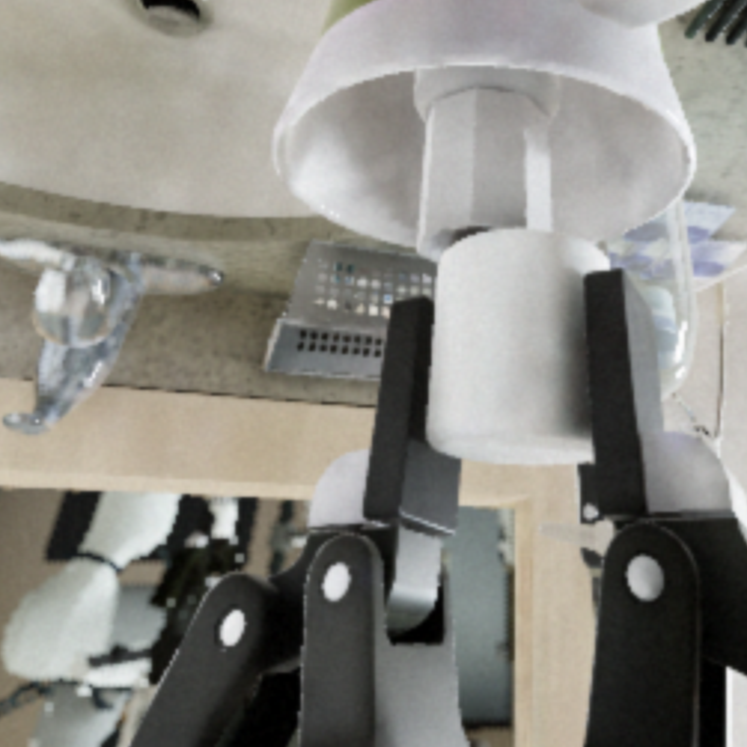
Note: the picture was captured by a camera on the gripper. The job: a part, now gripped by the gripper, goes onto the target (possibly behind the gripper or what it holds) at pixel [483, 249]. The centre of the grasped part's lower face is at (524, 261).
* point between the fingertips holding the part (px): (519, 298)
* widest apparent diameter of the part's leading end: 168 px
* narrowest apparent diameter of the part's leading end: 67 px
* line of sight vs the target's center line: 69°
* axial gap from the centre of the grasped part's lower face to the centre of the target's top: 4 mm
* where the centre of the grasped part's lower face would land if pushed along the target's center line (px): (523, 242)
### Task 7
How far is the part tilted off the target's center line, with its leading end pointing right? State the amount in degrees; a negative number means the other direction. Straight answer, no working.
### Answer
1
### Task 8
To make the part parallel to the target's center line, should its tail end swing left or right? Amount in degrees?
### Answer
right, 1°
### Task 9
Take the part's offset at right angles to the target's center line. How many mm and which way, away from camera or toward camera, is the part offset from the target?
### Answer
5 mm toward the camera.
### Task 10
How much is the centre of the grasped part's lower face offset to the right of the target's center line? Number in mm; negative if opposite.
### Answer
8
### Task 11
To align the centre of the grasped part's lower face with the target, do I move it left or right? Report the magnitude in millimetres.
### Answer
left, 8 mm
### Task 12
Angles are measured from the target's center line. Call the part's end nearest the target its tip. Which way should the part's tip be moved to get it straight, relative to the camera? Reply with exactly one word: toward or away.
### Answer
toward
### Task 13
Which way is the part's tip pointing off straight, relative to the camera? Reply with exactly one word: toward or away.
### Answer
away
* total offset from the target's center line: 10 mm
